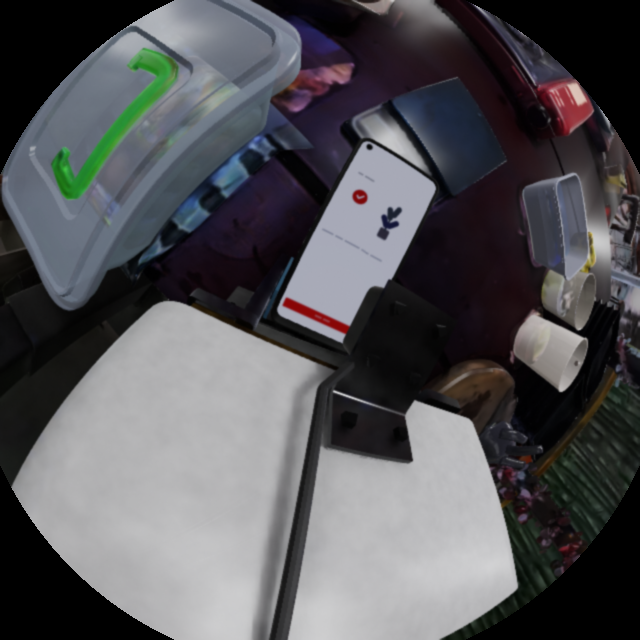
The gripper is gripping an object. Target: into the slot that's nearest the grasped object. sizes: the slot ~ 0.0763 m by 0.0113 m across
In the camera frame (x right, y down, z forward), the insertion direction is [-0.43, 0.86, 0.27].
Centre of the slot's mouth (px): (287, 329)
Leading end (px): (311, 337)
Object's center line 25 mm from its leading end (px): (325, 309)
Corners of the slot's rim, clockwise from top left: (245, 310), (327, 342), (329, 348), (243, 315)
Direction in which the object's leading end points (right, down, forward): [-0.45, 0.86, 0.23]
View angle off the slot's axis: 69°
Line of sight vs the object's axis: 72°
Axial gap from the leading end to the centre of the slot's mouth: 6 mm
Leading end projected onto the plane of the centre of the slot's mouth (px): (308, 343)
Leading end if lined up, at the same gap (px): (290, 323)
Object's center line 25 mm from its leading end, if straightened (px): (325, 309)
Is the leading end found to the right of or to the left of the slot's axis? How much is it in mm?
20 mm right
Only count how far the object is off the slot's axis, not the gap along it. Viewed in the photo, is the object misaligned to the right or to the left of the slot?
Right
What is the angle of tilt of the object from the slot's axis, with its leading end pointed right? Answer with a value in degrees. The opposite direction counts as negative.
-1
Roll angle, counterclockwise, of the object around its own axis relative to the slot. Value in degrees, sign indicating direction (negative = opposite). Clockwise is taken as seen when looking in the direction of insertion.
-4
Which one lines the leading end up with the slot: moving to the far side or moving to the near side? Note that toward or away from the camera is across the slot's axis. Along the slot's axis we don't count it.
Far side
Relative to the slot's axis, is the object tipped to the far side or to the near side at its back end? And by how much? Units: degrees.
2° to the far side
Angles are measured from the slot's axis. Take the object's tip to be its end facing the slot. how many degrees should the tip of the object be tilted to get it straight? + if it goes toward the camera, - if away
-2°
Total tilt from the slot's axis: 2°
